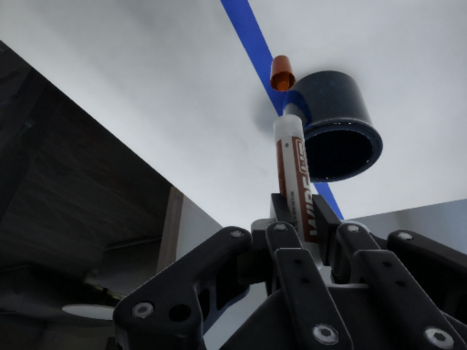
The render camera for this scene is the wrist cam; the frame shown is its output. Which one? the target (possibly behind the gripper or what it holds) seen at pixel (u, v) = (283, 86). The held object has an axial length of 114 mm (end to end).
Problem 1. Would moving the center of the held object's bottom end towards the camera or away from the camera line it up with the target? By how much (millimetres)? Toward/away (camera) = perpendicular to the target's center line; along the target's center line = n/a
away, 4.8 mm
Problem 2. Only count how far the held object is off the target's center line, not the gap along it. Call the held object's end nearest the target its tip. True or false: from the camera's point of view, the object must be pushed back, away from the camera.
True
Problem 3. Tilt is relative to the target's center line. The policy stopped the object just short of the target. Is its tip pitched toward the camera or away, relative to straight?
Its tip is pitched toward the camera.
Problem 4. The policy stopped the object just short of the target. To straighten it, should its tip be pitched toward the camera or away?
Its tip should be pitched away from the camera.
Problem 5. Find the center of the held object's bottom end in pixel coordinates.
x=287, y=123
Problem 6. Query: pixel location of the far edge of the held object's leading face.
x=288, y=132
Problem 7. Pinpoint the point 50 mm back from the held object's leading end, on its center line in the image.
x=295, y=192
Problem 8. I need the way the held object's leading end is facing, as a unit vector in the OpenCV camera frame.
[0.00, -0.86, 0.51]
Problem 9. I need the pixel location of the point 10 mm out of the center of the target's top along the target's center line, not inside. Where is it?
x=283, y=95
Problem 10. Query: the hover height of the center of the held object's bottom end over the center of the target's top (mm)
43.0 mm
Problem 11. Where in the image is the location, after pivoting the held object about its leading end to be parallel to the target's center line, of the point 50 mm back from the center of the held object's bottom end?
x=293, y=189
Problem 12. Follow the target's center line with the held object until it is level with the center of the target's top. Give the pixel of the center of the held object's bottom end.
x=283, y=81
